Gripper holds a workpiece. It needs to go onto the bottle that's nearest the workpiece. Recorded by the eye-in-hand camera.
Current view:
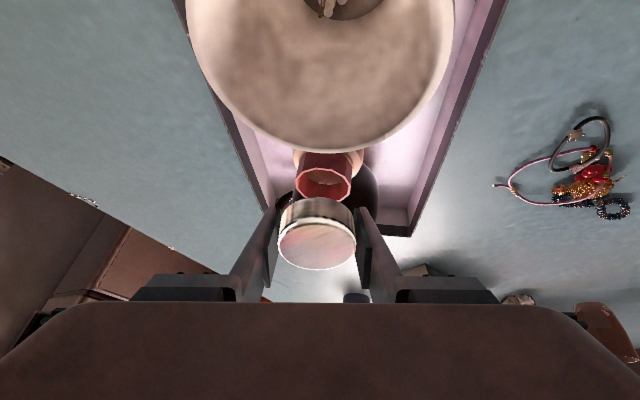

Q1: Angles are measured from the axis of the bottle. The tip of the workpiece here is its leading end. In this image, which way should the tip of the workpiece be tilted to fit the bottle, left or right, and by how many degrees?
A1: Right, 6.0 degrees

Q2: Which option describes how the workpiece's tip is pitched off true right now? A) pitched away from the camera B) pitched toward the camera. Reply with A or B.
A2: A
